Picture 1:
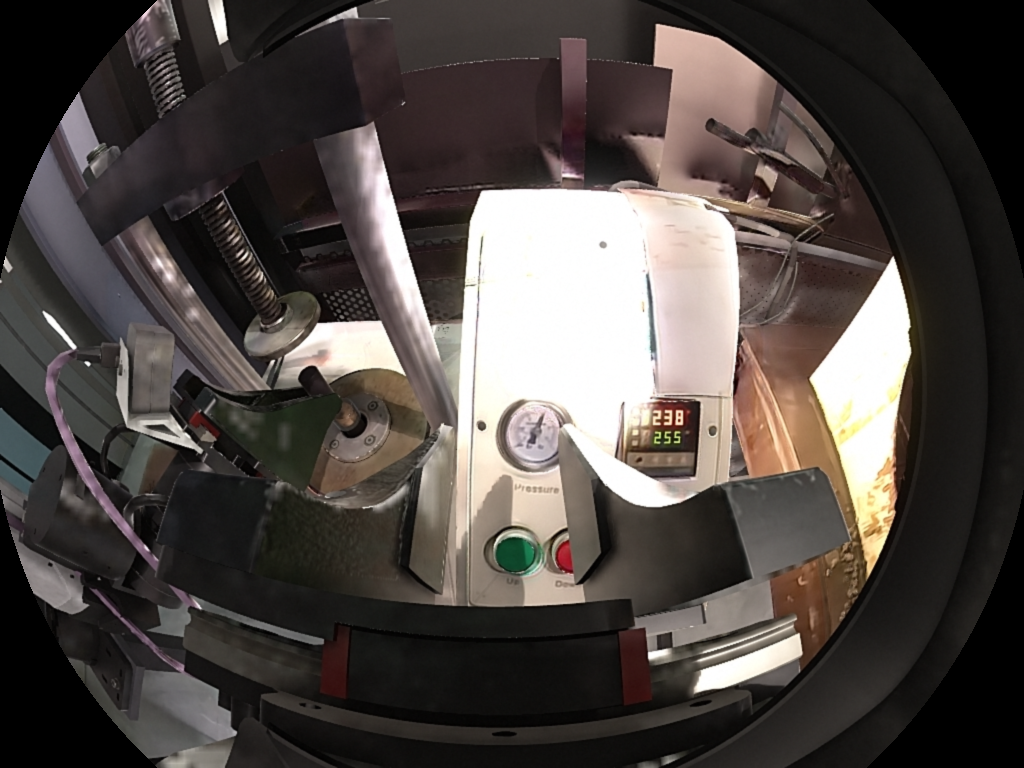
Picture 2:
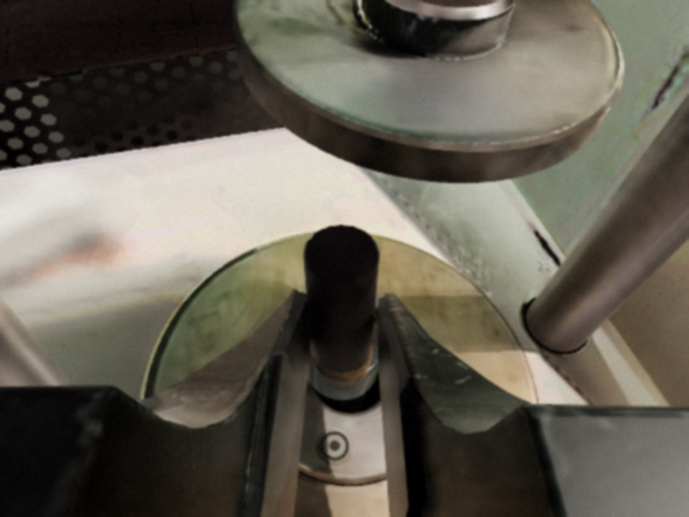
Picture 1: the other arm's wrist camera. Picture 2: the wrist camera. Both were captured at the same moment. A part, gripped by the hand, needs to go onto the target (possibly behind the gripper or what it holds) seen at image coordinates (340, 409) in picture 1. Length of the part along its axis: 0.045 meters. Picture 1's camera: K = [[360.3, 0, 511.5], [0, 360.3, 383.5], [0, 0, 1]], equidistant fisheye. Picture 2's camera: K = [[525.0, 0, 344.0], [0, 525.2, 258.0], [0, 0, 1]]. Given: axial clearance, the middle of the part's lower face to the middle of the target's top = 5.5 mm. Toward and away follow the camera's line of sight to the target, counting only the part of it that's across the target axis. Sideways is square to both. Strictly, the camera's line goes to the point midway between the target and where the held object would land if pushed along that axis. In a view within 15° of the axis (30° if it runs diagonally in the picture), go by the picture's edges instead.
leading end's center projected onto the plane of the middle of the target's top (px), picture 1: (336, 412)
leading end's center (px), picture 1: (333, 408)
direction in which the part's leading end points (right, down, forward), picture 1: [0.12, 0.64, 0.76]
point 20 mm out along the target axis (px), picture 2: (352, 310)
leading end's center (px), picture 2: (341, 347)
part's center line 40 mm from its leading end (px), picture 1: (310, 377)
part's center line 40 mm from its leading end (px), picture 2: (341, 263)
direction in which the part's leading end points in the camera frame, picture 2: [0.00, 0.63, 0.78]

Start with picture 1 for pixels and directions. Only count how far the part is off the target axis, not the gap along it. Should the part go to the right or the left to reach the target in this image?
The right
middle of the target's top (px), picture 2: (346, 342)
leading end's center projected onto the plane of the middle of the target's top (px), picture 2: (339, 355)

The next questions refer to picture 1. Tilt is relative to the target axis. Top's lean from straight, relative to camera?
6° away from the camera.

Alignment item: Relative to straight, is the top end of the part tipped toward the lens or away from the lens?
The top end is tipped 6° away from the lens.
